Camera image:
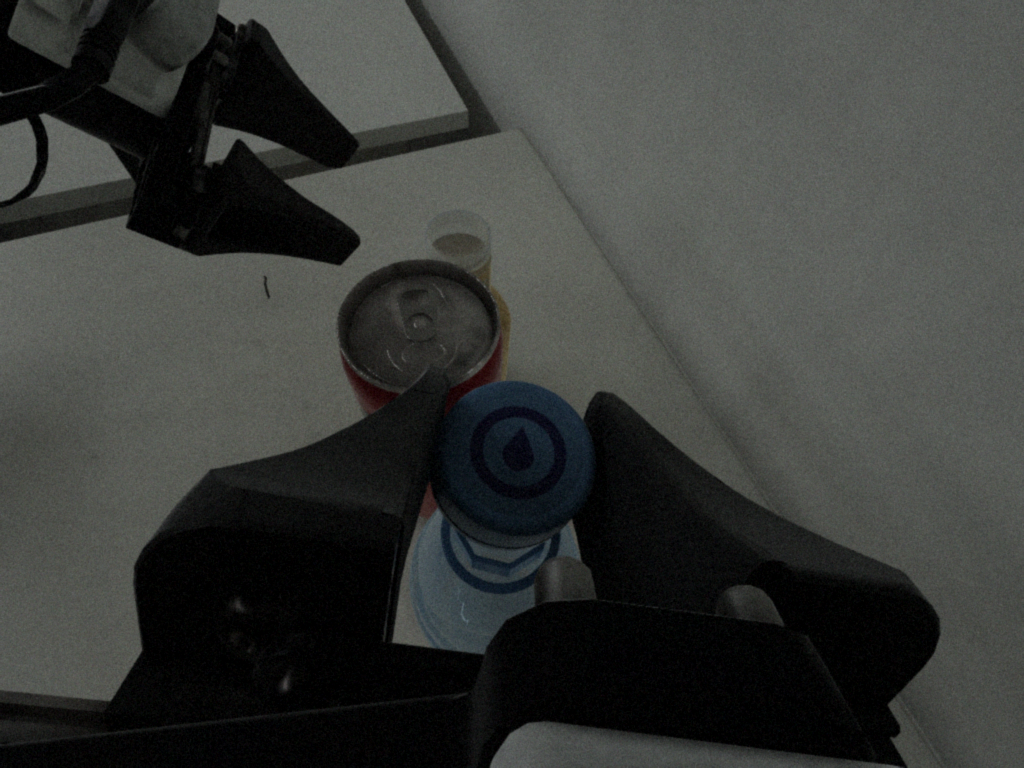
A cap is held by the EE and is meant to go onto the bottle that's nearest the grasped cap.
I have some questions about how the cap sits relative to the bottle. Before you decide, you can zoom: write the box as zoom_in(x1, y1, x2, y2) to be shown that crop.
zoom_in(390, 360, 640, 610)
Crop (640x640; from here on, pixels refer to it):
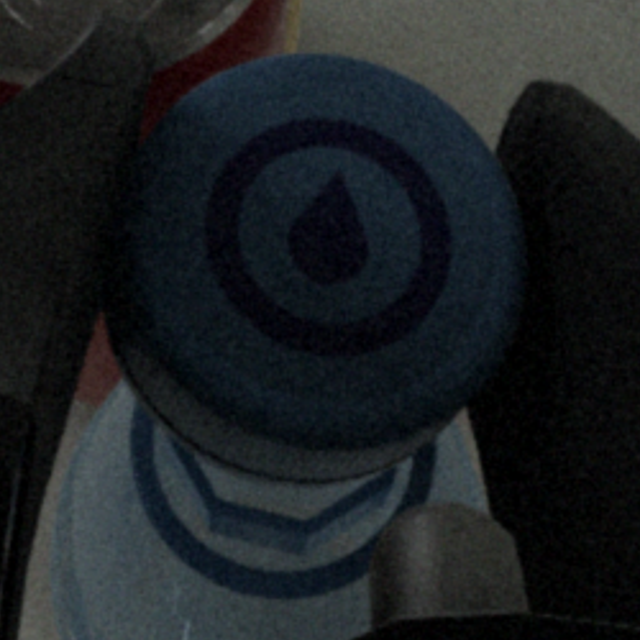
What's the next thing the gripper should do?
Swing the cap's tail end 8° left, pivoting on its leading end. Then guide it straight on.
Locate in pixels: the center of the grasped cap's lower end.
(297, 289)
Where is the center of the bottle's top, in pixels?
(287, 405)
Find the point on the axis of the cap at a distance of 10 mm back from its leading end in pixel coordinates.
(321, 248)
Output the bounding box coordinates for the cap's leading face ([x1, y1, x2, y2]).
[101, 113, 484, 490]
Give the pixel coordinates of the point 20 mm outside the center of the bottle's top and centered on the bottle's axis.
(295, 340)
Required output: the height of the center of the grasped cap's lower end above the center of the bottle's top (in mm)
32 mm
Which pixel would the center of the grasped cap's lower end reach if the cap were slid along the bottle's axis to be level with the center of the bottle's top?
(284, 402)
